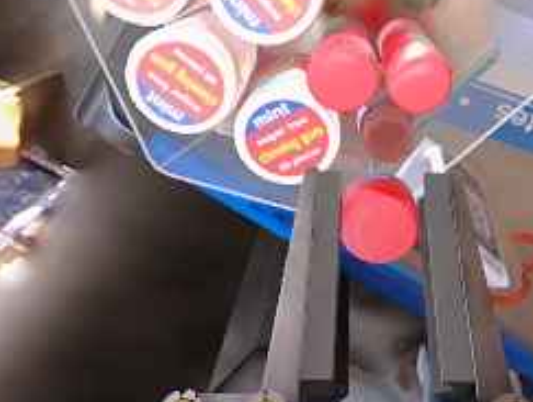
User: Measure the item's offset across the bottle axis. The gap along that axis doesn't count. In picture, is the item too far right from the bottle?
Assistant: No

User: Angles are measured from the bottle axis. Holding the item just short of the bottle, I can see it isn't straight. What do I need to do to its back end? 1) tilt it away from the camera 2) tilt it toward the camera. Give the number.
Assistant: 1

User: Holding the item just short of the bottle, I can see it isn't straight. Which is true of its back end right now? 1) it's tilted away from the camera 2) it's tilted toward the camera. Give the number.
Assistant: 2

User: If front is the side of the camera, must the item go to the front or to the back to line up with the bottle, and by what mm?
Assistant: To the front, 8.2 mm.

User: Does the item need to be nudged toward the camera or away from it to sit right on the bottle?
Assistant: Toward it
